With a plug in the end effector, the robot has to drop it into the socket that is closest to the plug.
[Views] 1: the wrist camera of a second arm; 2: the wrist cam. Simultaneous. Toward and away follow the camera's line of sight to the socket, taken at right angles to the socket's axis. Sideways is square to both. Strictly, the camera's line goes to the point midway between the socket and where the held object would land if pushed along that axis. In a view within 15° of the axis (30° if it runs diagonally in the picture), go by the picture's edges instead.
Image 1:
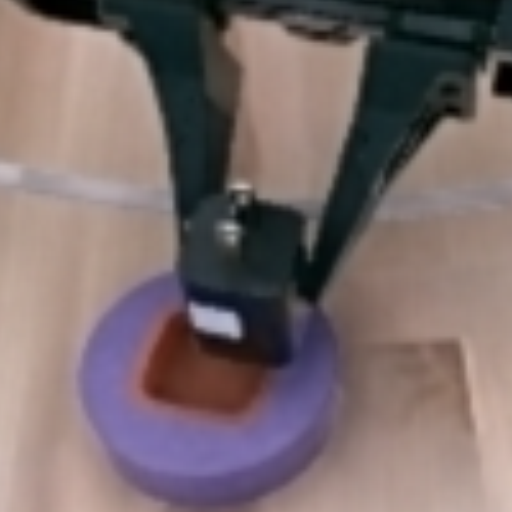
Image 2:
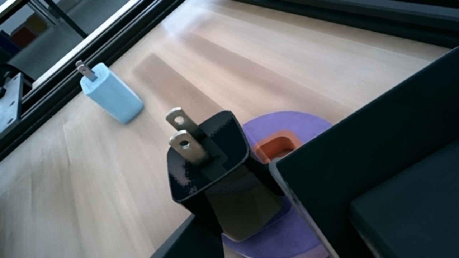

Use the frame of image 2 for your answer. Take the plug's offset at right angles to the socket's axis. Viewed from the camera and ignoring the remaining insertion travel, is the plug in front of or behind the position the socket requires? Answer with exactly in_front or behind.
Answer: in_front
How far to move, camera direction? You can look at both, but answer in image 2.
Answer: 9 mm away from the camera.
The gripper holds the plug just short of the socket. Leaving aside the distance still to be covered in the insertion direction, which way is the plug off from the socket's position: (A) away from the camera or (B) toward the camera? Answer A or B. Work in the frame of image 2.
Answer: B
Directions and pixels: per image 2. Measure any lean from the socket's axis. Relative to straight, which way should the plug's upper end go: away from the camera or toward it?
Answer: Its upper end should go toward the camera.
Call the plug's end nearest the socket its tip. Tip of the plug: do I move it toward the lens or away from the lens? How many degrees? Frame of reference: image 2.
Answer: Away from the lens, 6°
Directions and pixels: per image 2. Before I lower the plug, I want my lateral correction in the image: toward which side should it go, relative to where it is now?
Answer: The right.
